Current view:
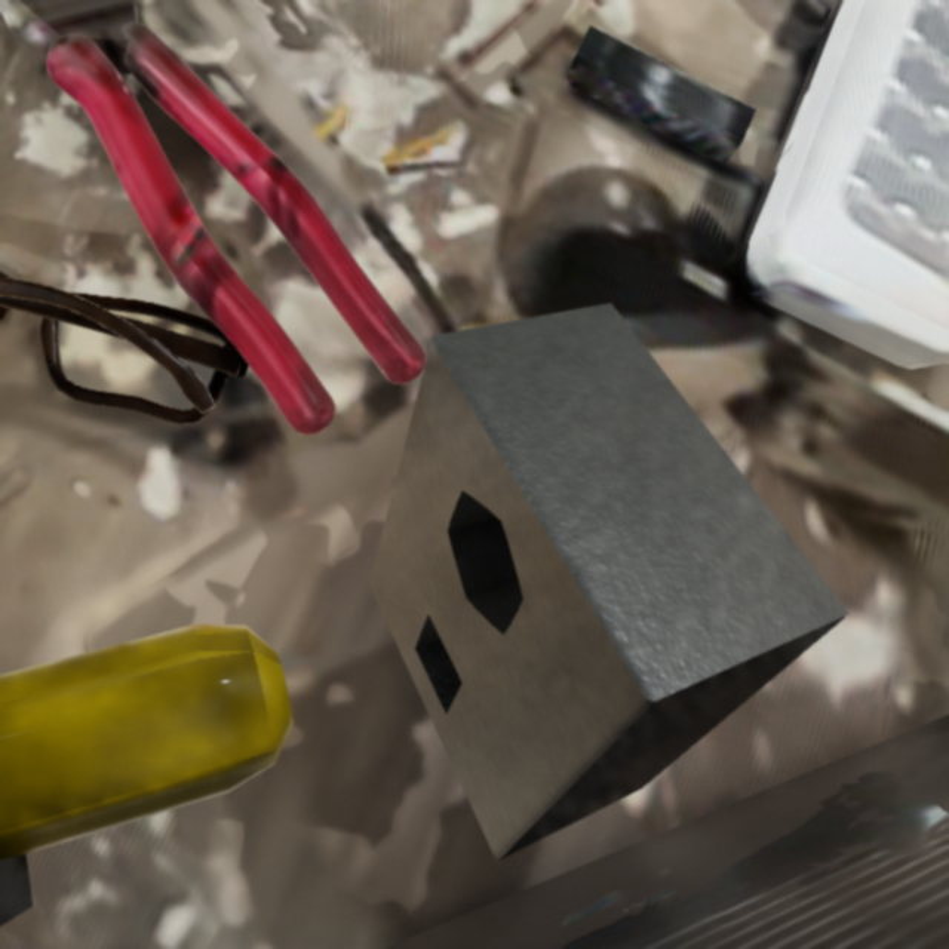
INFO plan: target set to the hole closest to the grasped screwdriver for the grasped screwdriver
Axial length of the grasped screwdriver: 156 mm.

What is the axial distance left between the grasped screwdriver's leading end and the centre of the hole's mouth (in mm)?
42 mm
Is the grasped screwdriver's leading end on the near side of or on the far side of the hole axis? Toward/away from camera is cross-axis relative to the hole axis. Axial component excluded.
near side
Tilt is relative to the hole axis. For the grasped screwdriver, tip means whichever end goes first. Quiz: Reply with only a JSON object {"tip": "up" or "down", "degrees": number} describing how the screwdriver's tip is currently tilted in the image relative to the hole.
{"tip": "down", "degrees": 5}
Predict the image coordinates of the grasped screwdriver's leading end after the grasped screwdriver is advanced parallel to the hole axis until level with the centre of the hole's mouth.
[501, 611]
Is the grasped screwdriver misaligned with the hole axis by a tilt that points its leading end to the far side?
no
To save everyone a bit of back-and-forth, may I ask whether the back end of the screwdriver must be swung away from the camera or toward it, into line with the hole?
Toward
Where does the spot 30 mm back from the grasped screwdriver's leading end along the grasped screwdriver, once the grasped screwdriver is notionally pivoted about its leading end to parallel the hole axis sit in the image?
[91, 757]
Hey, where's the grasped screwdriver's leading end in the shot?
[285, 688]
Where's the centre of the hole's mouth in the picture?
[482, 562]
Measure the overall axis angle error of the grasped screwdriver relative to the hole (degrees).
8°
